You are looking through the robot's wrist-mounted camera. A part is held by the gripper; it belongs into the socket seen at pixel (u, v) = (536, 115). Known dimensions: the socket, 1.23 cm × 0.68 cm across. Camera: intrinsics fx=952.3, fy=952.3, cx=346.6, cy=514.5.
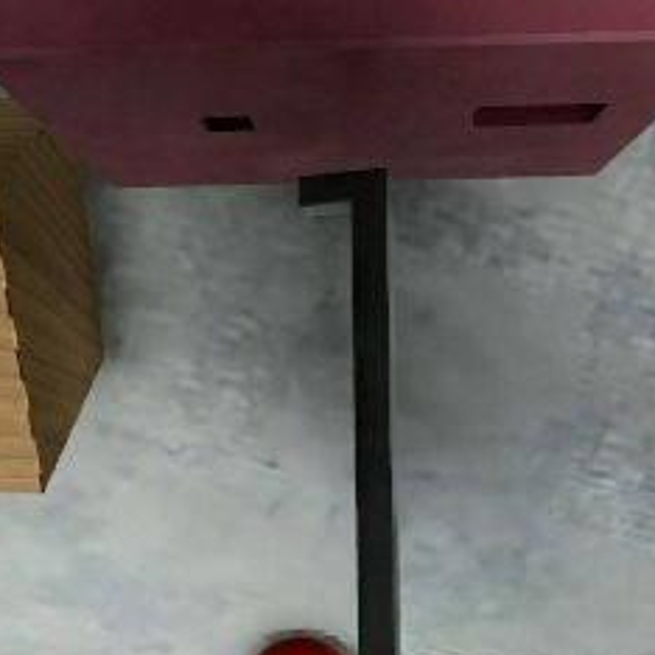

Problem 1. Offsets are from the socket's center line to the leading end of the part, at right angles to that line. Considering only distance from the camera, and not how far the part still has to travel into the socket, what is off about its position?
It is too close to the camera
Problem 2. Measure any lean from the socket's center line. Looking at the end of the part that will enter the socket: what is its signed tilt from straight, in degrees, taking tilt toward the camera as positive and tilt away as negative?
-7°
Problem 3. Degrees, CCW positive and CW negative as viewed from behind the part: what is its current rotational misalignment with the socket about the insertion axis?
14°
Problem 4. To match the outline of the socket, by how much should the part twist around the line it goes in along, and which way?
Clockwise, 14°.
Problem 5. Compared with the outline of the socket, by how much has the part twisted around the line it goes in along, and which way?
Anticlockwise, 14°.
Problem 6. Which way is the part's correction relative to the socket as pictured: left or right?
Right
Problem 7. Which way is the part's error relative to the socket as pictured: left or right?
Left
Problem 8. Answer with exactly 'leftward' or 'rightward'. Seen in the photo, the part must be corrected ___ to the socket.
rightward
